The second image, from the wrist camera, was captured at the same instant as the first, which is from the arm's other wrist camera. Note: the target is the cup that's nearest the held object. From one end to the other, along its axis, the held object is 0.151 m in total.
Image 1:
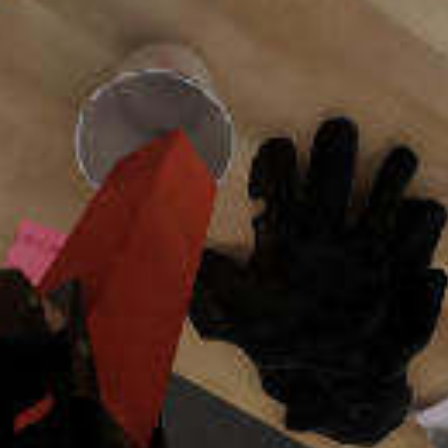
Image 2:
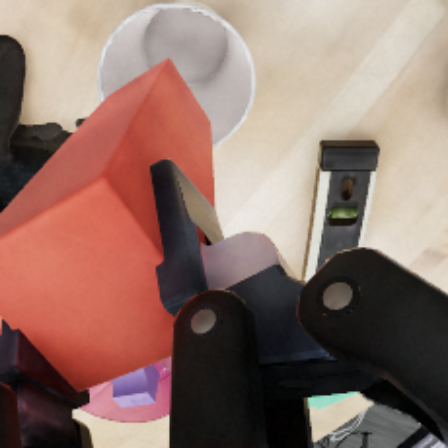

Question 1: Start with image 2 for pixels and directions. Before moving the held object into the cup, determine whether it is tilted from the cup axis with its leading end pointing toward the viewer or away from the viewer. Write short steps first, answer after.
If it were straight, the held object would be seen about 22° from end-on
It's seen about 14° from end-on
Its tail end leans 22 - 14 = 8° toward the viewer, so its leading end points away from the viewer
=> away
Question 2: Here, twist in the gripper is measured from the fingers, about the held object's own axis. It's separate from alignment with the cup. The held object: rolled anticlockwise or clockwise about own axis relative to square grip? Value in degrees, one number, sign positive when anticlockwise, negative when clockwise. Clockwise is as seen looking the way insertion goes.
1
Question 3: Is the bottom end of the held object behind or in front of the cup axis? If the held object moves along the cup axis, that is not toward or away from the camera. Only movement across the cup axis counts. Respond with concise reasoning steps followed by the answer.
Image 2: leading end at (158, 109), cup at (174, 84)
Image 1: leading end at (167, 173), cup at (153, 147)
Let g be the gap along the axis, d the offset away from image 2's camera, and s the offset to the right in image 2
s ≈ -3.6 mm
In image 2 it looks 13.5 mm out along the axis: 0.32 g + 0.95 d + 0.02 s = 13.5
In image 1 it looks 10.8 mm out along the axis: 0.43 g + 0.1 d - 0.9 s = 10.8
Solving: g = 15.5 mm, d = 9.1 mm
=> behind
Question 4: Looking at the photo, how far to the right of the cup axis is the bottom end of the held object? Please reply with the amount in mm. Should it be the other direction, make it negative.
-3.6
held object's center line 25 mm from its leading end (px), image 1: (156, 198)
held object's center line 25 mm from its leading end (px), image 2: (153, 123)
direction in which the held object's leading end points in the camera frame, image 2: [0.07, -0.25, 0.97]
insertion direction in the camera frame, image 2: [0.10, -0.38, 0.92]
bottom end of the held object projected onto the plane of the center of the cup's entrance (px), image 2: (162, 98)
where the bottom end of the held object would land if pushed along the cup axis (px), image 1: (169, 159)
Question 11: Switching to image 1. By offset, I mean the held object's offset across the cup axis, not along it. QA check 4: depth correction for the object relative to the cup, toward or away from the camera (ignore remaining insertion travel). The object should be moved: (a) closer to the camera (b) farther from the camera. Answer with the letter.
a
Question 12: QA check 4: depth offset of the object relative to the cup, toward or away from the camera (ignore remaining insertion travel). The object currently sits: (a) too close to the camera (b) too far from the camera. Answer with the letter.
b
